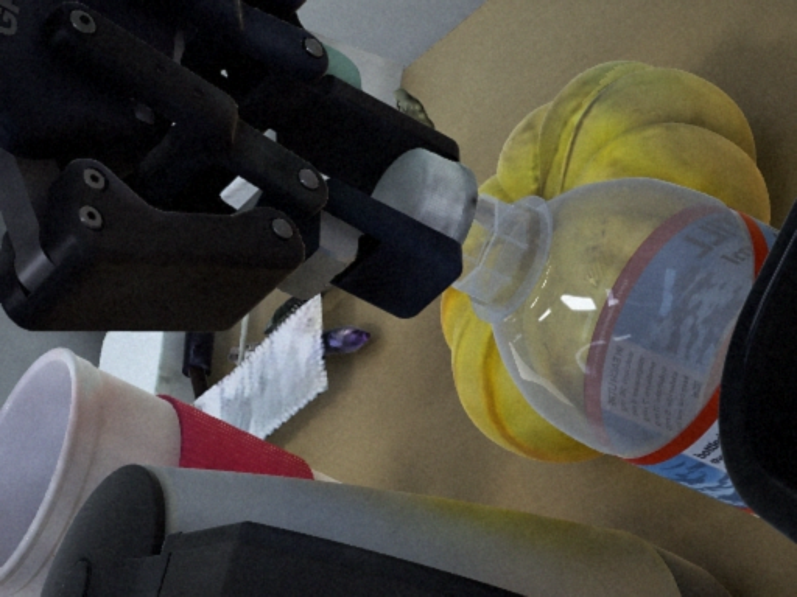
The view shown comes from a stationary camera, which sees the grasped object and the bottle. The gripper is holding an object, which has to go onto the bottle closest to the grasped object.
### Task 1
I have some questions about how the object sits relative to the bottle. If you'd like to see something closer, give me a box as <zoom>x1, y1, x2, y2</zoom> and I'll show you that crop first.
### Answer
<zoom>350, 130, 560, 340</zoom>
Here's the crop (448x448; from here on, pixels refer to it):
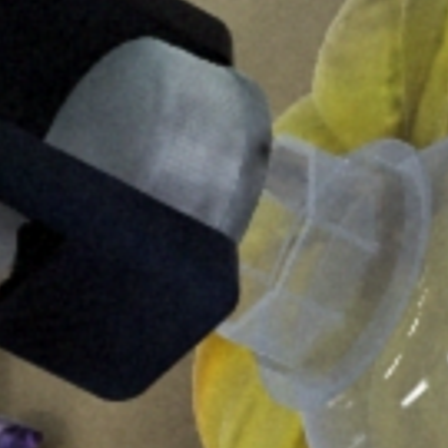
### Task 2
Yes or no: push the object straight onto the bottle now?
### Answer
Yes. It's lined up and straight, so guide it straight on.
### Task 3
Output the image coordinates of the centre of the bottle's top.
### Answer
[254, 234]
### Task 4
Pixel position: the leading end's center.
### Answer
[190, 202]
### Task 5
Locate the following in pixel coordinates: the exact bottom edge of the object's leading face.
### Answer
[131, 328]
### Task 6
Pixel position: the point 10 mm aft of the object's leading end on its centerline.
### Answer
[112, 165]
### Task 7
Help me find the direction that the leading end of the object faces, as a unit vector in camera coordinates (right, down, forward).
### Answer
[0.82, 0.37, 0.44]
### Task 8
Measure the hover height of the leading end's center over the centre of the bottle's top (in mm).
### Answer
7.9
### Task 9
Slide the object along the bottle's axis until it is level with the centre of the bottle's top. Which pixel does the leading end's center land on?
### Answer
[253, 231]
